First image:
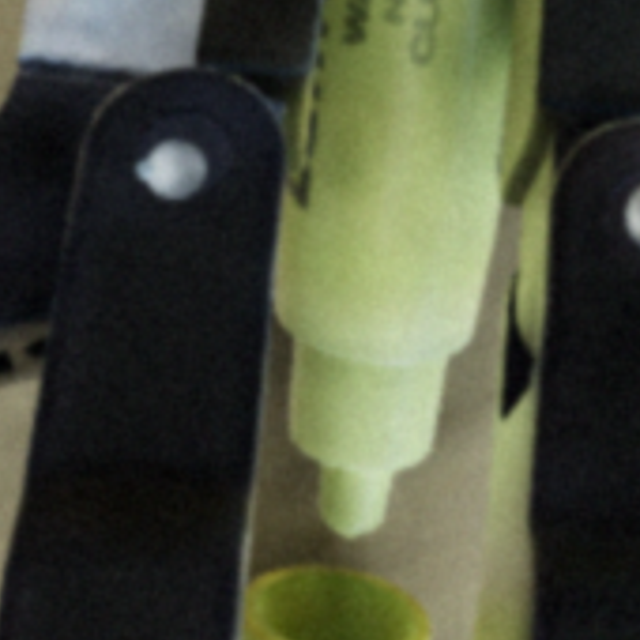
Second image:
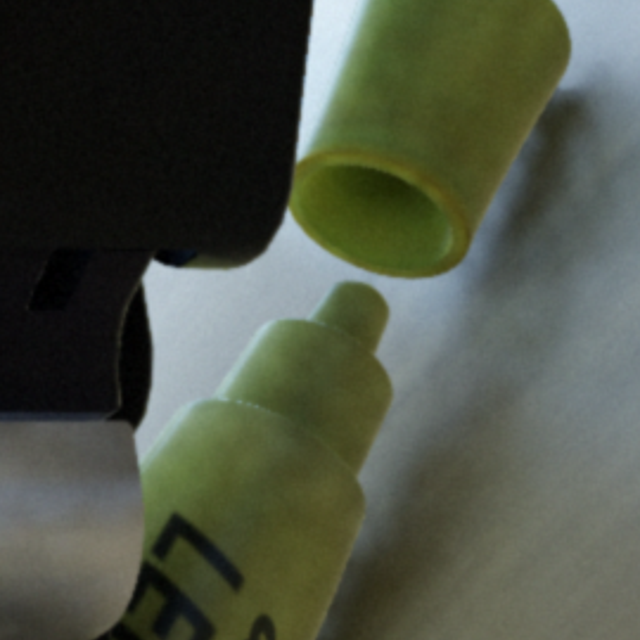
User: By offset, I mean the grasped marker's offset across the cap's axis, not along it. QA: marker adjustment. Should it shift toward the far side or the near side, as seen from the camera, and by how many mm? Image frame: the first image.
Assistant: Near side, 2.1 mm
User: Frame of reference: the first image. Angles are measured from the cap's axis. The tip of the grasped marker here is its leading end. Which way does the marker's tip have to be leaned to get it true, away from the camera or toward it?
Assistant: Toward
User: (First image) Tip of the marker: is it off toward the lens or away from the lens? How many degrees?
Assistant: Away from the lens, 4°
